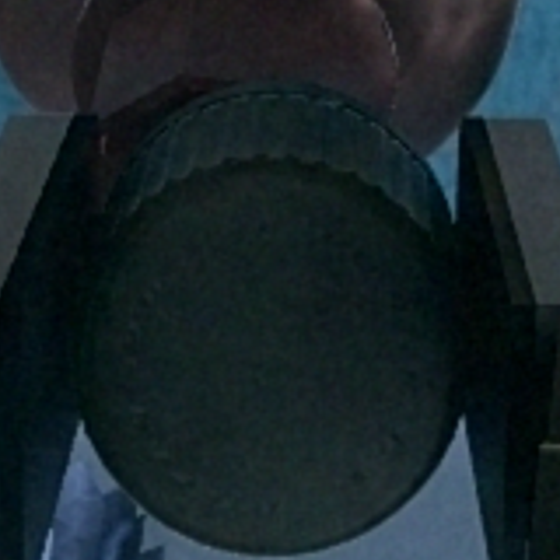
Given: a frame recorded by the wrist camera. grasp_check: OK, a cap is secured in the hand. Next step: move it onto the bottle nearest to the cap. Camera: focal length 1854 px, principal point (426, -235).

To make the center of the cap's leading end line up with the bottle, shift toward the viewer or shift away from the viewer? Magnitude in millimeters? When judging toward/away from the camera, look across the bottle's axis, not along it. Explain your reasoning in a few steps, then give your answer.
Leading end at (278, 263), bottle at (217, 198)
Gap along the axis ≈ 5.4 mm
Pushed straight on, it lands at (281, 221)
Its miss has a component of 18.5 px away from the viewer
Scale that way ≈ 9.66 px/mm
Offset = 18.5 / 9.66 = 1.9 mm
Answer: toward, 1.9 mm
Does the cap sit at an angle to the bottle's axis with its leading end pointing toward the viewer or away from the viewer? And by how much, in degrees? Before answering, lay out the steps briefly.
If it were straight, the cap would be seen about 40° from end-on
It's seen about 21° from end-on
Its tail end leans 40 - 21 = 19° toward the viewer, so its leading end points away from the viewer
Answer: away, 19 degrees
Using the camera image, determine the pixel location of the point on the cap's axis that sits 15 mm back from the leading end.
(273, 340)
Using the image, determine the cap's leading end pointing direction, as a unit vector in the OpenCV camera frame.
[-0.05, -0.11, 0.99]
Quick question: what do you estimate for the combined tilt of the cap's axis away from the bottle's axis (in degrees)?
18 degrees
